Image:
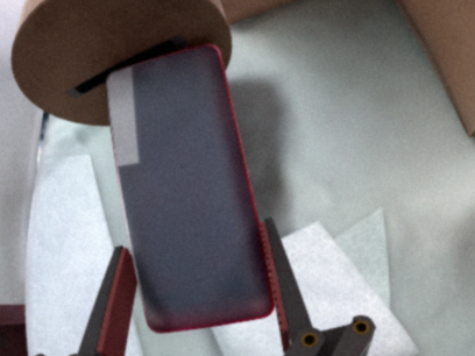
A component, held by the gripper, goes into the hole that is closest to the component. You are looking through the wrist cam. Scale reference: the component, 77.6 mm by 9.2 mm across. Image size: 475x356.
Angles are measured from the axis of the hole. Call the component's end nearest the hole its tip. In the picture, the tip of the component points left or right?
left
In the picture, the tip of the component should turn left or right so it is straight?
right
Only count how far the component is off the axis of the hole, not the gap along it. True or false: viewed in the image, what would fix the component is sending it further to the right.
False
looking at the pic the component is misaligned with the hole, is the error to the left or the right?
to the right
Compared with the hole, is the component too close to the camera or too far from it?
Too close
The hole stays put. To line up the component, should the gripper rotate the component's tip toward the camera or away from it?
Rotate the tip 12° away from the camera.
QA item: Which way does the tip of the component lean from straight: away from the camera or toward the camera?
The tip leans 12° toward the camera.
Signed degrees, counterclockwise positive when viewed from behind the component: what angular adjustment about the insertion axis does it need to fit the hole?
+11
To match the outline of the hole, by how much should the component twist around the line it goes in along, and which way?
Anticlockwise, 11°.
